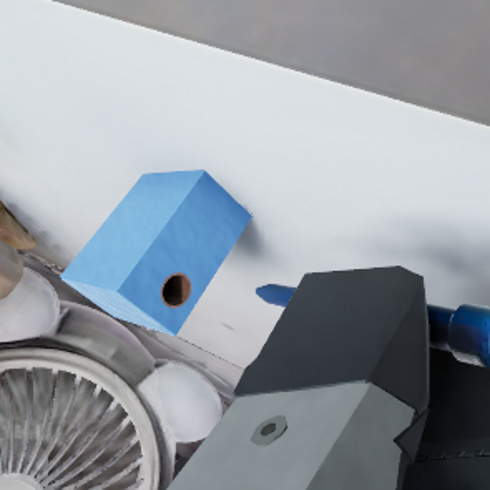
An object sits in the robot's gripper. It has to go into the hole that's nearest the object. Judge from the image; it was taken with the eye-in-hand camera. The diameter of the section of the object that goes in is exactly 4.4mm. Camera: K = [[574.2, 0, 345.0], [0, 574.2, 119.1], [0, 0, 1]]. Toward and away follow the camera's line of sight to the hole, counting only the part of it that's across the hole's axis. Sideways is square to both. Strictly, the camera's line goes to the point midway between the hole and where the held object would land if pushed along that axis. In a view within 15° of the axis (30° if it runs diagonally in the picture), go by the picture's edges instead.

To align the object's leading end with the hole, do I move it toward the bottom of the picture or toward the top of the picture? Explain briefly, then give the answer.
Leading end at (258, 291), hole at (176, 290)
Gap along the axis ≈ 28.9 mm
Pushed straight in, it lands at (185, 278)
Its miss has a component of 13.5 px toward the top of the picture
Scale that way ≈ 4.38 px/mm
Offset = 13.5 / 4.38 = 3.1 mm
=> down
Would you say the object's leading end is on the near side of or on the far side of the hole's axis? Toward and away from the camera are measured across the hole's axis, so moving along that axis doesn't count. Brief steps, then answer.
Leading end at (258, 291), hole at (176, 290)
Gap along the axis ≈ 28.9 mm
Pushed straight in, it lands at (185, 278)
Its miss has a component of 5.6 px to the far side
Scale that way ≈ 3.62 px/mm
Offset = 5.6 / 3.62 = 1.5 mm
=> far side
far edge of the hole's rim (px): (189, 292)
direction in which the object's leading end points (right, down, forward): [-0.72, 0.08, 0.69]
